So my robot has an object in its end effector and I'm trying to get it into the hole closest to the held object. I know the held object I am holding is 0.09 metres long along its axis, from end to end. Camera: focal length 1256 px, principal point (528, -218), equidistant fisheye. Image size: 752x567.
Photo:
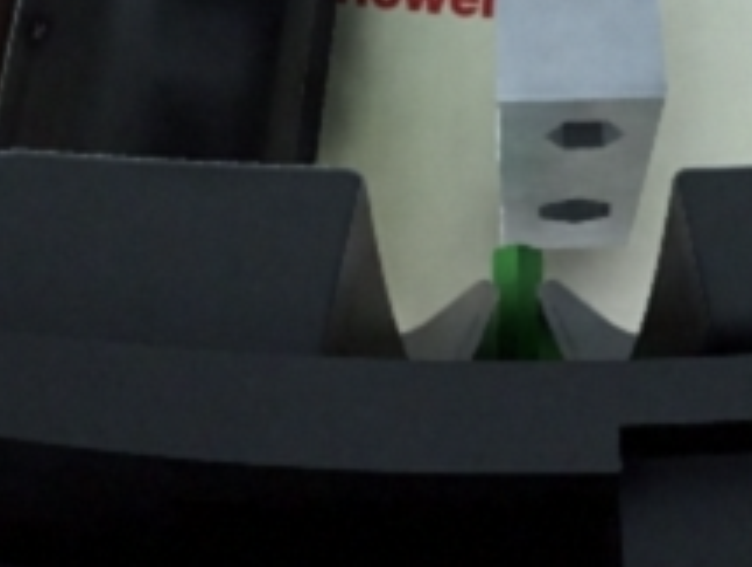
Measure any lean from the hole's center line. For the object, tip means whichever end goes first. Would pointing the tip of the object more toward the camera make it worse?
No

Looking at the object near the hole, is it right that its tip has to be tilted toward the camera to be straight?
Yes

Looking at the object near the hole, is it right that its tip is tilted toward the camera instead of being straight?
No

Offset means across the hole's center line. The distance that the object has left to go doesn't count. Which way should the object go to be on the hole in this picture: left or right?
right

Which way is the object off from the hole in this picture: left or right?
left

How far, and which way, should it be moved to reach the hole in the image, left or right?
8 mm right
